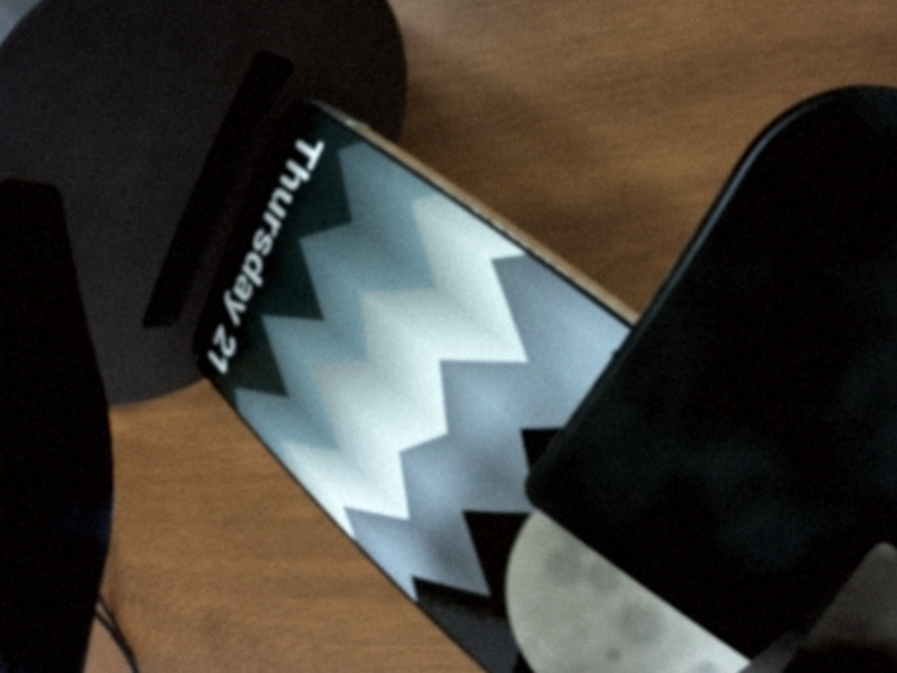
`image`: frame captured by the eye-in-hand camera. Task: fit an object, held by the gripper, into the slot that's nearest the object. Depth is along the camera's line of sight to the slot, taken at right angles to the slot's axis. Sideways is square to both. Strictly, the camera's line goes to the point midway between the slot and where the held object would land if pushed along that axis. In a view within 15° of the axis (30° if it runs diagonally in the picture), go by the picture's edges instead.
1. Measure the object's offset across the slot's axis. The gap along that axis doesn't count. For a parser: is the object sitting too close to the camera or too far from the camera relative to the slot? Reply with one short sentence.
It is too far from the camera.
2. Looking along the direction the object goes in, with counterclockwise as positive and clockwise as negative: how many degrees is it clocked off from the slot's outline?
2°
